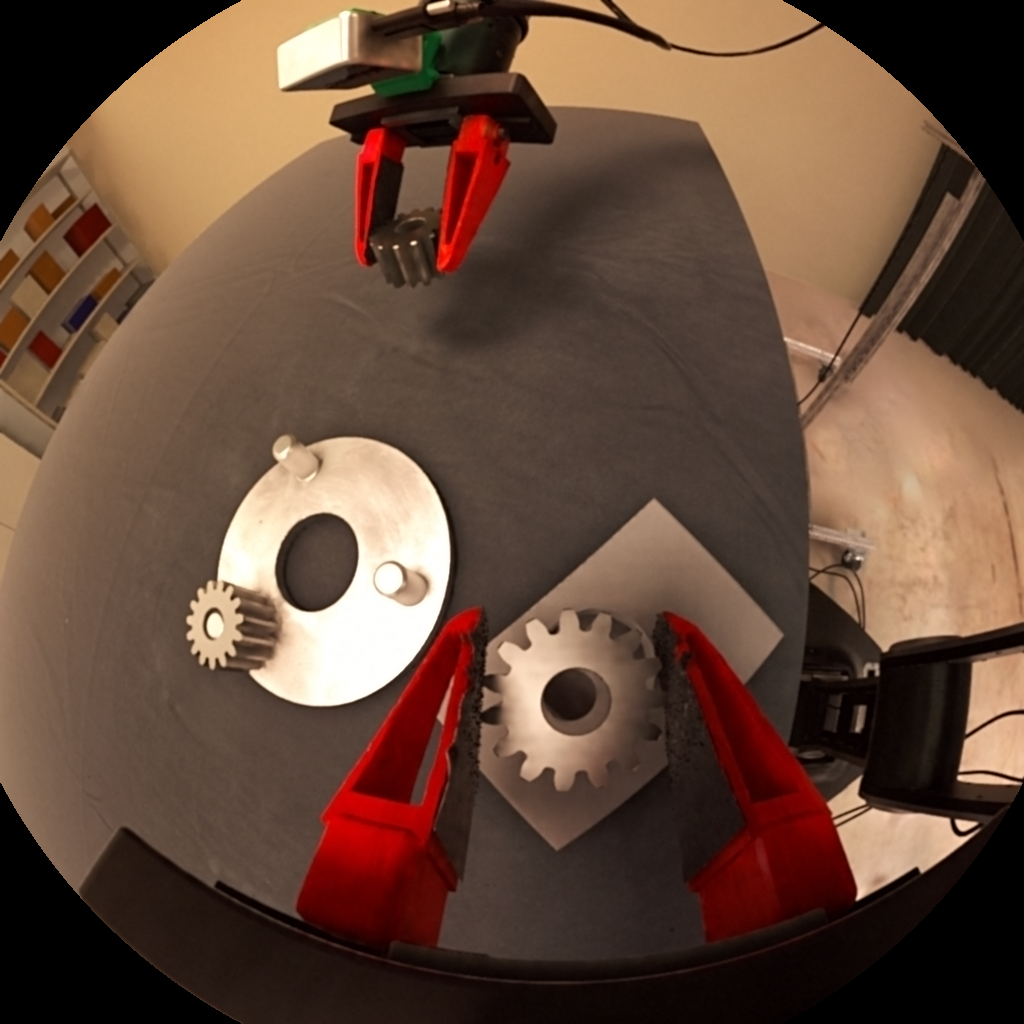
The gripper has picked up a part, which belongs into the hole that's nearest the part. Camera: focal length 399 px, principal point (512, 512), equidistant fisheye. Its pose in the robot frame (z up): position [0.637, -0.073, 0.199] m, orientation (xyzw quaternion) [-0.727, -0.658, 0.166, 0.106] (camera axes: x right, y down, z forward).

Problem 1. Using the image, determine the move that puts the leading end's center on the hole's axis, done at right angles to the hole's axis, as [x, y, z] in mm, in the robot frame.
[-5.8, 11.1, 0.0]
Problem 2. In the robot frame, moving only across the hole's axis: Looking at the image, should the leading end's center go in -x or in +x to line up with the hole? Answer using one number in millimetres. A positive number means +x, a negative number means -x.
-5.8
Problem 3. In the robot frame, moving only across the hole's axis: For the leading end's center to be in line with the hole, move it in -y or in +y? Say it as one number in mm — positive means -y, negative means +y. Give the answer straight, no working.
-11.1
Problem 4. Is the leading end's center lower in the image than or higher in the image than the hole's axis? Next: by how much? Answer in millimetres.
Lower, 6.6 mm
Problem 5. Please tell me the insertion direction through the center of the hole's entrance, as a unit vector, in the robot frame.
[0.00, 0.00, -1.00]
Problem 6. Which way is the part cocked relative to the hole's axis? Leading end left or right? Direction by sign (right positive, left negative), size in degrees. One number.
-1
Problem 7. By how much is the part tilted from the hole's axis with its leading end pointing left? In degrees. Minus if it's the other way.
1
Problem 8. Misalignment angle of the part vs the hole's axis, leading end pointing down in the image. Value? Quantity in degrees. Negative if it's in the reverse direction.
1
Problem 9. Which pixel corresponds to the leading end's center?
(569, 695)
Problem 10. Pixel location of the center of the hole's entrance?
(595, 669)
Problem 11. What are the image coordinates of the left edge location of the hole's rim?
(532, 671)
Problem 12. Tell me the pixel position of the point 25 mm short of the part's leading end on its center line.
(575, 701)
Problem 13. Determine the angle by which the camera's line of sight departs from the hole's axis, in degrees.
6°
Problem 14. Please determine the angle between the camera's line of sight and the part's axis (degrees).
5°
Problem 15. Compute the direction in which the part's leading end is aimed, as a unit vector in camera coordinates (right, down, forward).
[0.09, 0.39, 0.92]
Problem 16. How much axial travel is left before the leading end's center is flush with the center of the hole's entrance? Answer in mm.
Hard to tell from nearly end-on: probably 27 to 42 mm. A side view would settle it.
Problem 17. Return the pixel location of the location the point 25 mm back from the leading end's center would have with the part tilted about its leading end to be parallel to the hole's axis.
(574, 703)
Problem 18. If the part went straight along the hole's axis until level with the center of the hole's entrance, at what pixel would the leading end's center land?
(566, 688)
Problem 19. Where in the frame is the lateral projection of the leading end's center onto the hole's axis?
(606, 670)
